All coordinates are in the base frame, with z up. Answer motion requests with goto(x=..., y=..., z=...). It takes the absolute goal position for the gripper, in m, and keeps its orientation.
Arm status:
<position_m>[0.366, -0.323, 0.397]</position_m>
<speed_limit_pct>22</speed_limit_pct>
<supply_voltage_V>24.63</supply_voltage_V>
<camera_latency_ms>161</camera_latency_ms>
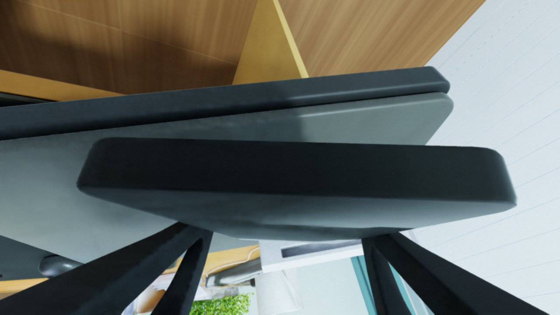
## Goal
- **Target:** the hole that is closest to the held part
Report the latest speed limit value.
22%
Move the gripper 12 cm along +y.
goto(x=0.366, y=-0.203, z=0.397)
